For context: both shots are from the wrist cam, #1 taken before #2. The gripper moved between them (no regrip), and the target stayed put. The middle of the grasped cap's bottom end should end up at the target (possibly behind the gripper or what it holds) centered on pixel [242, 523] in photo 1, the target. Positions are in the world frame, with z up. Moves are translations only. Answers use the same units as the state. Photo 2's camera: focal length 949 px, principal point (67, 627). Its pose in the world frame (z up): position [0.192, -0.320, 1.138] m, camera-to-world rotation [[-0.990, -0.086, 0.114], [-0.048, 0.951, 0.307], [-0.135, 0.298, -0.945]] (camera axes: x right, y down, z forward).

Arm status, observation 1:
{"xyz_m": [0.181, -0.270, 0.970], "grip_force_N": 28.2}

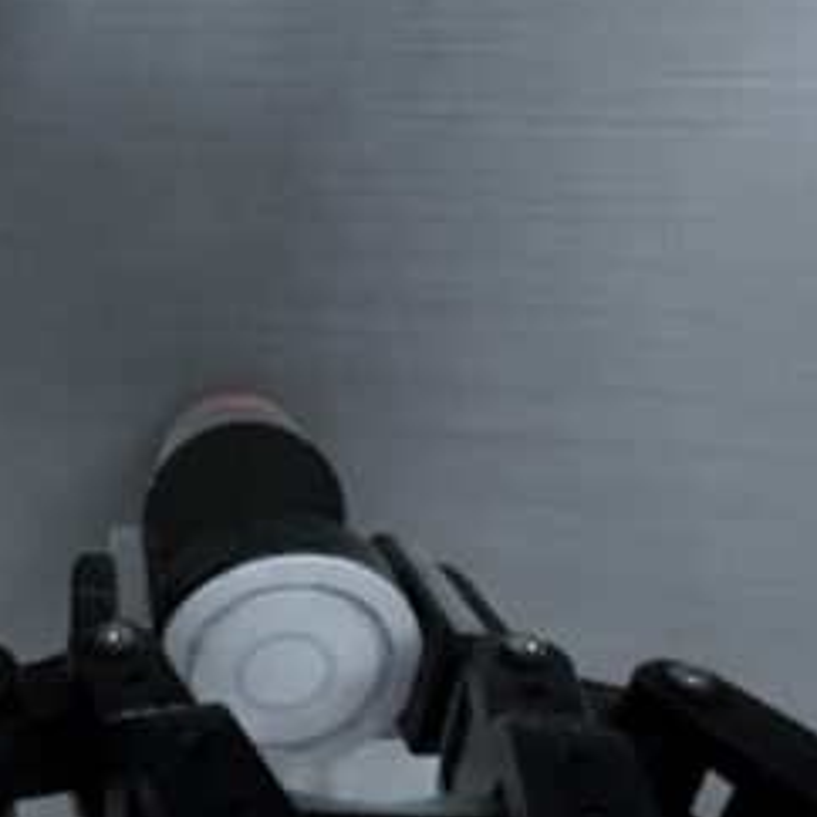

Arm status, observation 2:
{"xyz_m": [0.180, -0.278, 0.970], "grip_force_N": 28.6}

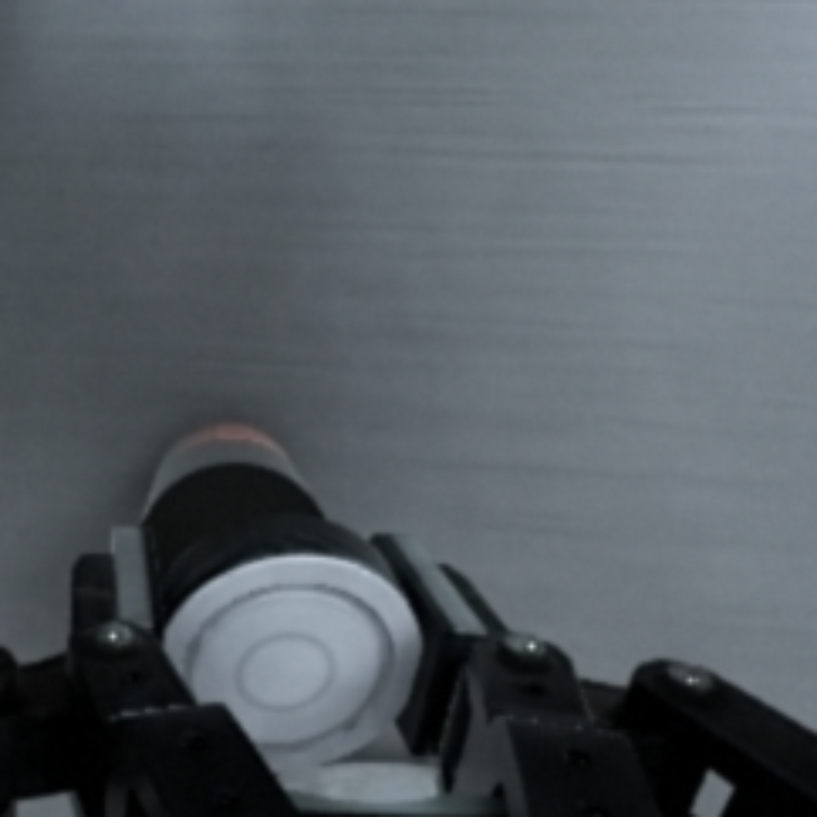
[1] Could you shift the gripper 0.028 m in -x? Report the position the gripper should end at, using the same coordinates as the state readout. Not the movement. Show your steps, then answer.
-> Now at [0.180, -0.278, 0.970]
Move by [-0.028, 0.000, 0.000]
x: 0.180 - 0.028 = 0.152
y: -0.278 + 0.000 = -0.278
z: 0.970 + 0.000 = 0.970
=> [0.152, -0.278, 0.970]
